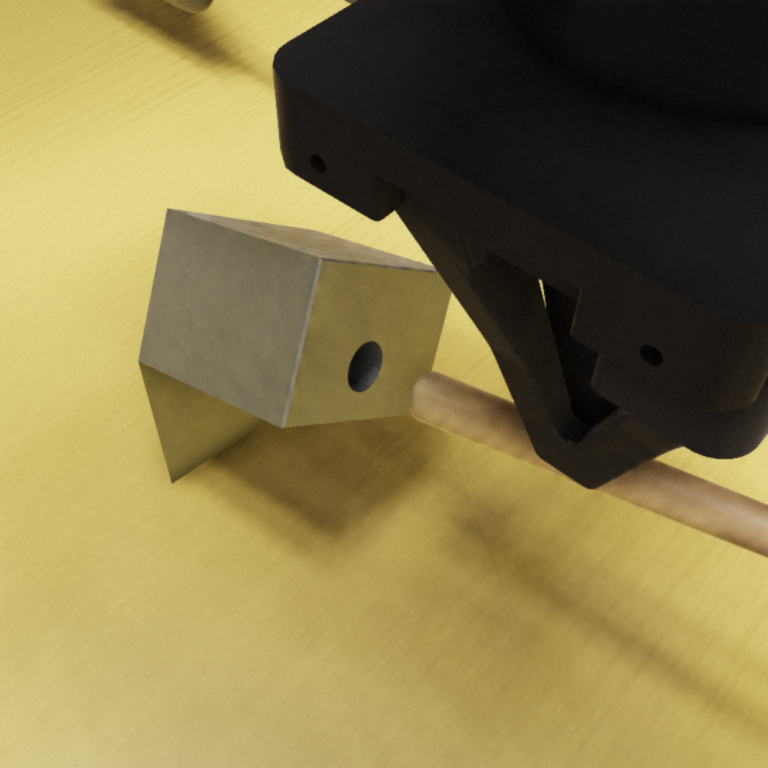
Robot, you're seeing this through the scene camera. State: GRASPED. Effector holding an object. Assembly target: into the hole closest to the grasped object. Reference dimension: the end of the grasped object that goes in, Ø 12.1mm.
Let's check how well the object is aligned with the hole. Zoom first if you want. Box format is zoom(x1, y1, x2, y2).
zoom(340, 290, 580, 530)
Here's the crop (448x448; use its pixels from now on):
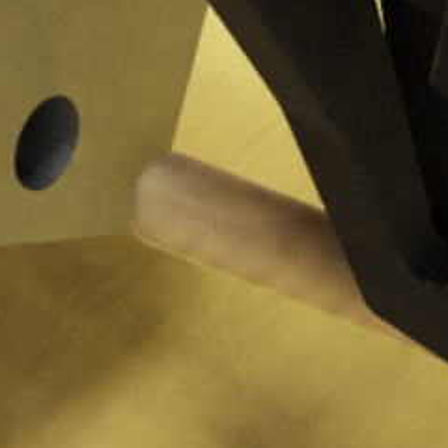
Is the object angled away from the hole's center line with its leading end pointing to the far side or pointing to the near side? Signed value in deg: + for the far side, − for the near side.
1
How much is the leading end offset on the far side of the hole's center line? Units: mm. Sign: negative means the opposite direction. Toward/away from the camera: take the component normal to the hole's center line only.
5
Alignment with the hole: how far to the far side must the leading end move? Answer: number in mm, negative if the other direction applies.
-5
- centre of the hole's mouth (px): [47, 143]
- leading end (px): [151, 192]
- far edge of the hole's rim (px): [73, 154]
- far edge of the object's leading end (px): [173, 201]
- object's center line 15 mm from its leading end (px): [249, 232]
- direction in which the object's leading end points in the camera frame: [-0.77, -0.32, 0.56]
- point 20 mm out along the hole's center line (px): [174, 193]
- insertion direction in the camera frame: [-0.78, -0.31, 0.55]
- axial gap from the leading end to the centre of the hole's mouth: 14 mm
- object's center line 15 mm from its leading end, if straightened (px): [250, 232]
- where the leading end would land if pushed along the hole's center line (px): [64, 158]
